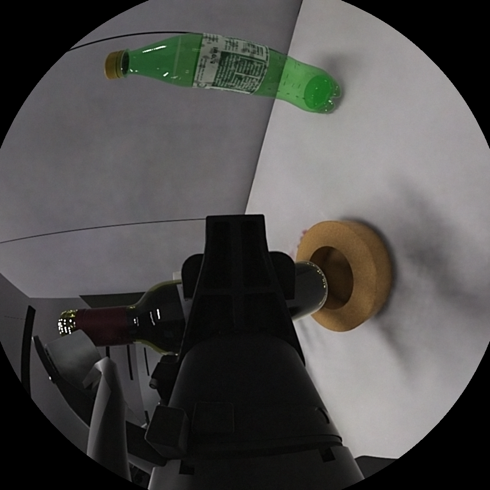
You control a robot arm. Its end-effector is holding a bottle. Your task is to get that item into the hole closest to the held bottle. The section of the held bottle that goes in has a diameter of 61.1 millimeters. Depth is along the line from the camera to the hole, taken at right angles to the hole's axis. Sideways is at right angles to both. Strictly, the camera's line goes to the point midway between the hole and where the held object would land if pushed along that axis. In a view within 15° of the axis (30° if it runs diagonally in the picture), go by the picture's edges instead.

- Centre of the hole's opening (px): (327, 278)
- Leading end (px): (308, 285)
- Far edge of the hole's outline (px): (308, 284)
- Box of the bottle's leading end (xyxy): [292, 261, 328, 309]
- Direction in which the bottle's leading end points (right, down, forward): [0.88, -0.07, 0.47]
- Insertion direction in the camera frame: [0.93, -0.09, 0.35]
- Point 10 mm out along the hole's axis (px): (321, 280)
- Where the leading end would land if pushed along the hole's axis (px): (312, 285)
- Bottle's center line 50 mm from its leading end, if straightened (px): (270, 295)
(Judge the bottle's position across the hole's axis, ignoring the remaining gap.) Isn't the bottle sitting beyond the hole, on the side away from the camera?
Yes
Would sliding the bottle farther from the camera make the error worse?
Yes
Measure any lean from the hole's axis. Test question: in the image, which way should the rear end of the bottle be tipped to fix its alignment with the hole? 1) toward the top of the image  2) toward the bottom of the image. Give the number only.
1
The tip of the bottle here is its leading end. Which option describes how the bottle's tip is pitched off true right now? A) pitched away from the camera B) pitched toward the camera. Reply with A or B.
A
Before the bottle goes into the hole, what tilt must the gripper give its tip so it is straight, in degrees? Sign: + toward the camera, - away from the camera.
+8°
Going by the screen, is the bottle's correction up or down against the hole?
The correction is up on the screen.
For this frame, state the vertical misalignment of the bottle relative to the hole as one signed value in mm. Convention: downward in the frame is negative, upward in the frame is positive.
-2.0 mm
